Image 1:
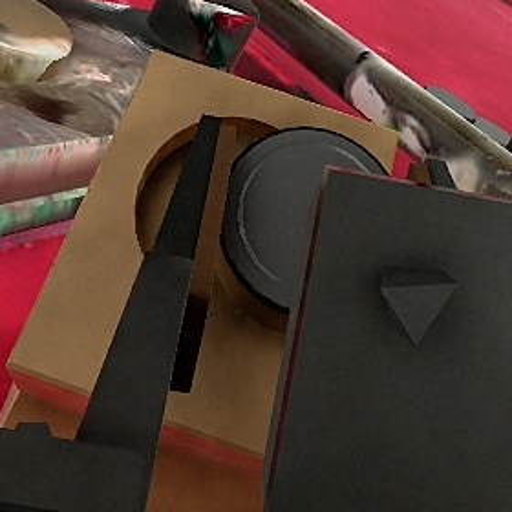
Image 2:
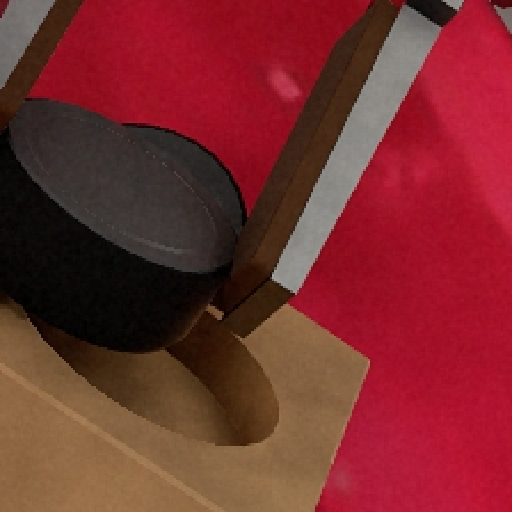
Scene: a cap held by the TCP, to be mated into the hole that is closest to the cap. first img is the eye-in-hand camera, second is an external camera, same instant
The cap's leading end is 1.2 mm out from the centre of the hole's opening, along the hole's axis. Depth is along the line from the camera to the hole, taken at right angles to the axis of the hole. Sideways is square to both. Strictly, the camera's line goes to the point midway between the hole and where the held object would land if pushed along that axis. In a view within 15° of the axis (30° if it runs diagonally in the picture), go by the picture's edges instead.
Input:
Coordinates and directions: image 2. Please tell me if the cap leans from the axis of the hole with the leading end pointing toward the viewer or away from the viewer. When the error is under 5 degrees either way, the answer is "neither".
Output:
neither
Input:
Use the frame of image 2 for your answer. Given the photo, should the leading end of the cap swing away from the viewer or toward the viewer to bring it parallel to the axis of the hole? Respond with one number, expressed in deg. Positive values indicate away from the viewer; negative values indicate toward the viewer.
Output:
-1
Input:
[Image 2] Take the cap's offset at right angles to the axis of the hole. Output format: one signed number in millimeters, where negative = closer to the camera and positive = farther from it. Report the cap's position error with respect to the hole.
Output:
2.4
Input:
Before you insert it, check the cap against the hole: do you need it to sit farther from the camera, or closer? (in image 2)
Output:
Closer
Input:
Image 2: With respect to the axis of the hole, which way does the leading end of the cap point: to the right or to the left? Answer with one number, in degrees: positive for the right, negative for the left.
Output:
-1
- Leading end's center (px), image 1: (299, 240)
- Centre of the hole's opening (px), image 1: (233, 207)
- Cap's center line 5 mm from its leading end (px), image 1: (304, 231)
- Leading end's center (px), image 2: (66, 266)
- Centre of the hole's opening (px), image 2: (150, 342)
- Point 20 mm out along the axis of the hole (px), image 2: (235, 221)
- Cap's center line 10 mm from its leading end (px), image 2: (108, 206)
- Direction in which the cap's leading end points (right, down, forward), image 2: [-0.59, 0.75, 0.29]
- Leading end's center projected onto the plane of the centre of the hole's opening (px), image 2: (61, 273)
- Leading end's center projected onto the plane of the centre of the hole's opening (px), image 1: (298, 242)
